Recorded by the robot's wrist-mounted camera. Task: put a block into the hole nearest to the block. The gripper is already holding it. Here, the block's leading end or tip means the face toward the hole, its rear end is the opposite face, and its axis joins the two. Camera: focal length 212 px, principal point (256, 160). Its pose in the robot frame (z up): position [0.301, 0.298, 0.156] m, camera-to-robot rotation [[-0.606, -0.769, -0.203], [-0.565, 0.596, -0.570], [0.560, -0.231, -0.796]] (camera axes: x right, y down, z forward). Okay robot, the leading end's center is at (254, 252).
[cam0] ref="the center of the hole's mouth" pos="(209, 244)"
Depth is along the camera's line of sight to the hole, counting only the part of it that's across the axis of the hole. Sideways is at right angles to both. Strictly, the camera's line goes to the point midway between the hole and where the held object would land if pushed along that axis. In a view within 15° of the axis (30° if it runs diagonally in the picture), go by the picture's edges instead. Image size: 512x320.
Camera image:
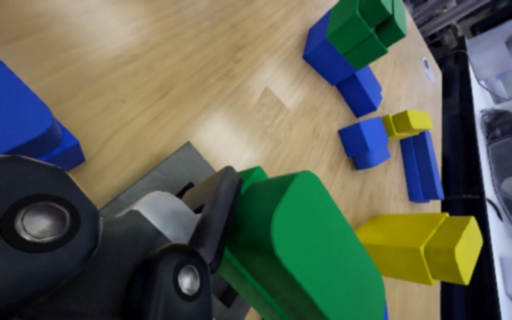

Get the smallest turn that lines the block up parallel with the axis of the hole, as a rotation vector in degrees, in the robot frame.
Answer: [-4, 4, 0]
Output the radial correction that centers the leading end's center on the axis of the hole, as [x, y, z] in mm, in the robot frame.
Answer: [4.5, 3.2, 0.0]
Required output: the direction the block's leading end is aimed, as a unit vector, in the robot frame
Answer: [0.08, 0.08, -0.99]
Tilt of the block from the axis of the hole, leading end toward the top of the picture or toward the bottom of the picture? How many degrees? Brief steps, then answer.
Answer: Leading end at (254, 252)
30 mm back along its center line: (314, 262)
If it were straight, that would be at (307, 263)
The difference has a component of 3.0 px toward the top of the picture
At about 3.44 px/mm, that's 3.0 / 3.44 = 0.9 mm
Its rear end leans asin(0.9 / 30) = 2° that way, so its leading end points toward the bottom of the picture
Answer: down, 2 degrees
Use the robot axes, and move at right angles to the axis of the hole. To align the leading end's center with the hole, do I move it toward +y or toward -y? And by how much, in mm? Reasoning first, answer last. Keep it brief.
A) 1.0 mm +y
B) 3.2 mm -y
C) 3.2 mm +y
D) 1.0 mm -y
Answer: Move toward the bottom of the picture ≈ 0.6 mm, along [-0.49, 0.87, 0.00]
Move away from the viewer ≈ -5.4 mm, along [-0.87, -0.49, 0.00]
y: 0.6 × 0.87 + -5.4 × -0.49 = 3.2 mm
Answer: C
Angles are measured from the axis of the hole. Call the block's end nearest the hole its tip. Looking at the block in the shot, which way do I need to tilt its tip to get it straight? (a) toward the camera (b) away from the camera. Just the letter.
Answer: b
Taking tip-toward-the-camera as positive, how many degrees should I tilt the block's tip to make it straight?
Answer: -6 degrees
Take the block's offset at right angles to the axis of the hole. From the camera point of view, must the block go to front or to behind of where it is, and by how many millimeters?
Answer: To front, 5.4 mm
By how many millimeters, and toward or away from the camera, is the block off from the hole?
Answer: 5.4 mm away from the camera.
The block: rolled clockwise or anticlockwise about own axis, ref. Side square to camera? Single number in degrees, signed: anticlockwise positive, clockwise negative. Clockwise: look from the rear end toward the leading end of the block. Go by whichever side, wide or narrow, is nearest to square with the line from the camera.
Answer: -31
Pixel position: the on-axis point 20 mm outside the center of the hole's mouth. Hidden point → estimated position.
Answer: (225, 247)
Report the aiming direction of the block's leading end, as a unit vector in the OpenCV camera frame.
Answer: [-0.65, 0.22, 0.73]
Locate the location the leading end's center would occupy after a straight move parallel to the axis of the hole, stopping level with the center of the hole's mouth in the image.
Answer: (218, 244)
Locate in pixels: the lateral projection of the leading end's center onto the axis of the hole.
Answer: (243, 251)
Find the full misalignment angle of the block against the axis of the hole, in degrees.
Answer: 6 degrees
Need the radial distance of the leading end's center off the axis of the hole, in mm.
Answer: 5.5 mm
